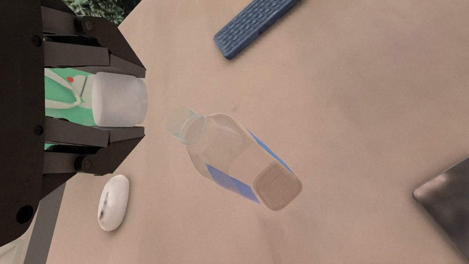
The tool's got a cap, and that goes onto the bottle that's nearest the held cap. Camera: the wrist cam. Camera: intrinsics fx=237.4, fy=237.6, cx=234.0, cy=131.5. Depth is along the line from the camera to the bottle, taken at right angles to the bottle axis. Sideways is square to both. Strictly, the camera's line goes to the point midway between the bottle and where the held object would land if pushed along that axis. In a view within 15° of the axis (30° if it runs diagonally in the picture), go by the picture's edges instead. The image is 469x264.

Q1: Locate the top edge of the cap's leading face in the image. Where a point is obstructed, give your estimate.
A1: (142, 79)
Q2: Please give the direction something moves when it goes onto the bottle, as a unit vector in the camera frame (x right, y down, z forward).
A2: [0.53, 0.43, 0.73]
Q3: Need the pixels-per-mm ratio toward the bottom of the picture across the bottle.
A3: 1.2
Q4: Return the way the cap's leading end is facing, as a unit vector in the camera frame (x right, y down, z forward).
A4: [0.76, -0.01, 0.65]
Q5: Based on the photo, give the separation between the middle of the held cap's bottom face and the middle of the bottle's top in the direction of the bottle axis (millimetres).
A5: 40.9 mm
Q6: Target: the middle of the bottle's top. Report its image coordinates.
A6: (179, 120)
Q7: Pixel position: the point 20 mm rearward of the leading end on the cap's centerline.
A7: (105, 99)
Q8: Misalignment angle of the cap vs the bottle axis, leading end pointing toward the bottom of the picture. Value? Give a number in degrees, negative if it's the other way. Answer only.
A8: -29
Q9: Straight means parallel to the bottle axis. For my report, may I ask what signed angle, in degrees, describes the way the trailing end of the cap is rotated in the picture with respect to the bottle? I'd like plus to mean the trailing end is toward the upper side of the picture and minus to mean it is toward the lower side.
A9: -29°
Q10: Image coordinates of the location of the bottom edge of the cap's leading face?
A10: (137, 123)
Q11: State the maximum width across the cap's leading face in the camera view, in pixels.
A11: 45 px
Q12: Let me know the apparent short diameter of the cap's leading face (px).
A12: 16 px
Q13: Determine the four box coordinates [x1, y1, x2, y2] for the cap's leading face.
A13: [132, 79, 148, 124]
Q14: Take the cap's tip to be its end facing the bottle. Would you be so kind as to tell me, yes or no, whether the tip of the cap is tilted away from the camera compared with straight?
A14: No
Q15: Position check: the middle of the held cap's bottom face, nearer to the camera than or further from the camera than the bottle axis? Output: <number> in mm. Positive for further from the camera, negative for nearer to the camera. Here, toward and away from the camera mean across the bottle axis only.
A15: -10.9
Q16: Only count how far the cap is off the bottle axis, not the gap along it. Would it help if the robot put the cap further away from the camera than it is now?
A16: Yes
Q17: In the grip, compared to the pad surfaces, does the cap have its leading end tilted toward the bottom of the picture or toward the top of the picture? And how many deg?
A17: 0°
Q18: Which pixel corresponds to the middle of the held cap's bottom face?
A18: (139, 102)
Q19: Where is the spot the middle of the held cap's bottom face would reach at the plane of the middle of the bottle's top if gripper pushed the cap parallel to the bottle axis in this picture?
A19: (183, 129)
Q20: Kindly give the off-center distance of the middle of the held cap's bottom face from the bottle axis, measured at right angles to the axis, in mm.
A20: 11.7 mm
